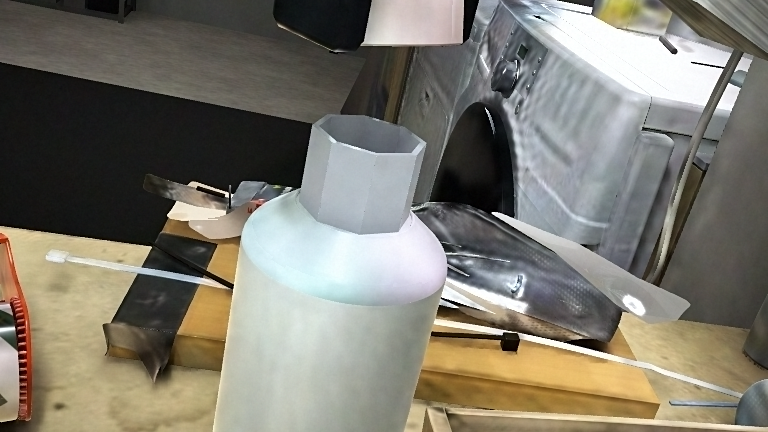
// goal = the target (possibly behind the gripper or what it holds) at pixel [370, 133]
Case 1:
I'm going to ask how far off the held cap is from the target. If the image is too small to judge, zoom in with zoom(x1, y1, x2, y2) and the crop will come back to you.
zoom(240, 0, 520, 280)
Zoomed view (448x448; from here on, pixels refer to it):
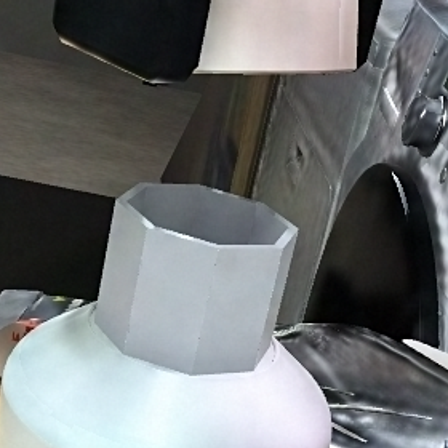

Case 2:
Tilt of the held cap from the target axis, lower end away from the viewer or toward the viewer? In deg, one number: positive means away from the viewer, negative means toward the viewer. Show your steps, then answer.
If it were straight, the held cap would be seen about 78° from end-on
It's seen about 88° from end-on
Its back end leans 88 - 78 = 10° away from the viewer, so its lower end points toward the viewer
=> -10

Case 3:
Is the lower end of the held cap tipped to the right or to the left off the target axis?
Right

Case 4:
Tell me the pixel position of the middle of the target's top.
x=208, y=214

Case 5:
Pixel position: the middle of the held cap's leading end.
x=237, y=69

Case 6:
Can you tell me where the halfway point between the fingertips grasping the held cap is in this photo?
x=212, y=61

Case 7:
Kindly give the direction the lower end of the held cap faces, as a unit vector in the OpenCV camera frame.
[-0.01, 0.97, 0.25]

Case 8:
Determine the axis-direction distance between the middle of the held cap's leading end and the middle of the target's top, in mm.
21.4

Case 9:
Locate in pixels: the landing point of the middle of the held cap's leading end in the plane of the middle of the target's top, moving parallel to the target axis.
x=207, y=215

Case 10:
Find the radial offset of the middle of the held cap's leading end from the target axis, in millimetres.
0.5
